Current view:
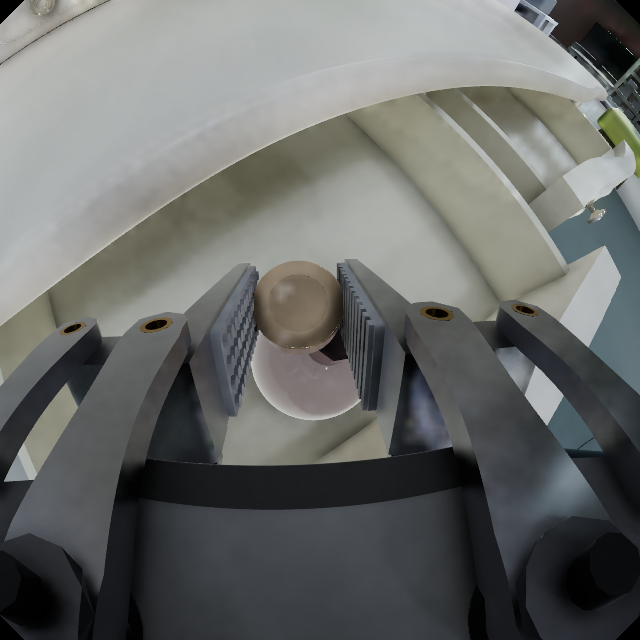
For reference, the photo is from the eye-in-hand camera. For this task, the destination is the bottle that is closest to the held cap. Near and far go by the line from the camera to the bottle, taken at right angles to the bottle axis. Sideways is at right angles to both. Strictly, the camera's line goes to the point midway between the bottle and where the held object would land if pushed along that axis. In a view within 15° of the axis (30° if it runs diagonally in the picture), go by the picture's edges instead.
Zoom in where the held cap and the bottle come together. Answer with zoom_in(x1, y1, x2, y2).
zoom_in(200, 210, 410, 420)
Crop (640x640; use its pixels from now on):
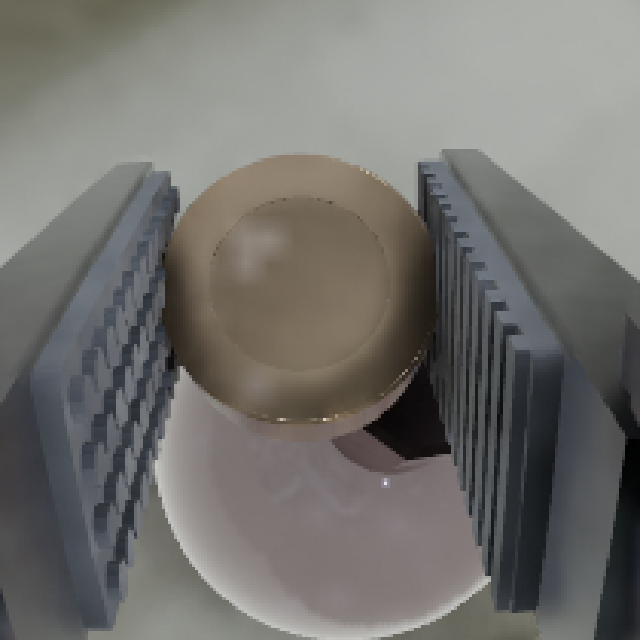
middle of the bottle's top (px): (427, 365)
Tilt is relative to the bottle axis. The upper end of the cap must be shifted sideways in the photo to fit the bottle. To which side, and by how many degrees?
Right, 4°
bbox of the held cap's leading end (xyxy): [179, 201, 427, 442]
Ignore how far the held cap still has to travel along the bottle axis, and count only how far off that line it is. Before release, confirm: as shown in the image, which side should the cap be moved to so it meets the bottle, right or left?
Right
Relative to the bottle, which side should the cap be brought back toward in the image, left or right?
Right
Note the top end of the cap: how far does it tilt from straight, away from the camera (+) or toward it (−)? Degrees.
-3°
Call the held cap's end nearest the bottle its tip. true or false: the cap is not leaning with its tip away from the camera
false
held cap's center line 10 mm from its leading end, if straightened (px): (309, 293)
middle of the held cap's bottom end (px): (302, 317)
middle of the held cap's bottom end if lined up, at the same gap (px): (434, 357)
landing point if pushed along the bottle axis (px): (300, 327)
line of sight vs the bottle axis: 17°
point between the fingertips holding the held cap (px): (300, 256)
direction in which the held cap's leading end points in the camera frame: [-0.04, 0.23, 0.97]
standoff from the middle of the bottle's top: 4.4 mm
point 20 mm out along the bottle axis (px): (466, 324)
